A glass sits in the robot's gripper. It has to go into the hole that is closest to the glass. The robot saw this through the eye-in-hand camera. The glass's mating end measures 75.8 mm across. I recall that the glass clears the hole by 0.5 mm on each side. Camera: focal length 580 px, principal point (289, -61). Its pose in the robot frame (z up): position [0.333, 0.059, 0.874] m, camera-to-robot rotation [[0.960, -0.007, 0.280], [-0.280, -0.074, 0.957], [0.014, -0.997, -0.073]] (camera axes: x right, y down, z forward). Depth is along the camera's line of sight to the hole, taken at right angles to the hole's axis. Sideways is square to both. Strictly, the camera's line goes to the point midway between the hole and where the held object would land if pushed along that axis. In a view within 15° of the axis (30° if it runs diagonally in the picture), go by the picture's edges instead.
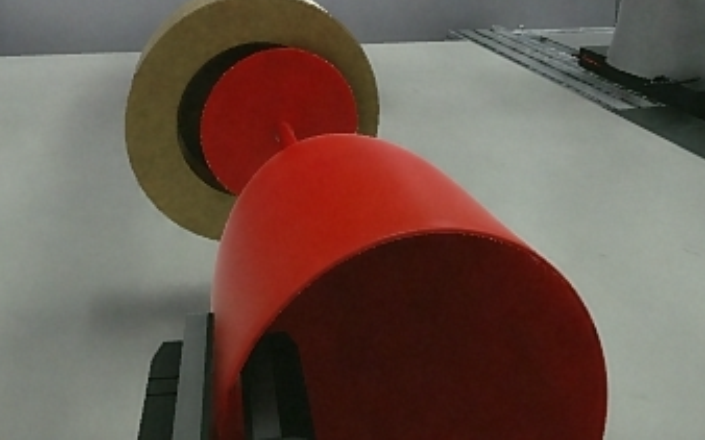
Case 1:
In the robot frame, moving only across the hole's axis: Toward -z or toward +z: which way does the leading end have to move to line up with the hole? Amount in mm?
+z, 1.8 mm
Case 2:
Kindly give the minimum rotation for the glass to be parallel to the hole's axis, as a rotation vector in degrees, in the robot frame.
[1, 0, 0]
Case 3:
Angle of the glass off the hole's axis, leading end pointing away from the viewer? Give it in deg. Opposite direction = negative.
1.1
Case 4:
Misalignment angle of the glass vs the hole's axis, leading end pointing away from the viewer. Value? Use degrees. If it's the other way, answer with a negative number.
1.1
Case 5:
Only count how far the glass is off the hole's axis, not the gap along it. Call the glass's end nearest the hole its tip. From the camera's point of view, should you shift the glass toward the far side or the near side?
The near side
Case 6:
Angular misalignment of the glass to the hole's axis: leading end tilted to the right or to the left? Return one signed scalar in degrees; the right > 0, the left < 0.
-0.7
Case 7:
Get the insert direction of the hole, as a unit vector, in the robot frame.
[0.10, 1.00, 0.00]
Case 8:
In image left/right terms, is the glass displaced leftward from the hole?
No
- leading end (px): (280, 125)
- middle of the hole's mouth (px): (257, 120)
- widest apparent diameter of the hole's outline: 162 px
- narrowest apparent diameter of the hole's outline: 150 px
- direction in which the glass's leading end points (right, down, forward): [-0.19, -0.05, 0.98]
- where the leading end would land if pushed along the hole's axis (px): (279, 122)
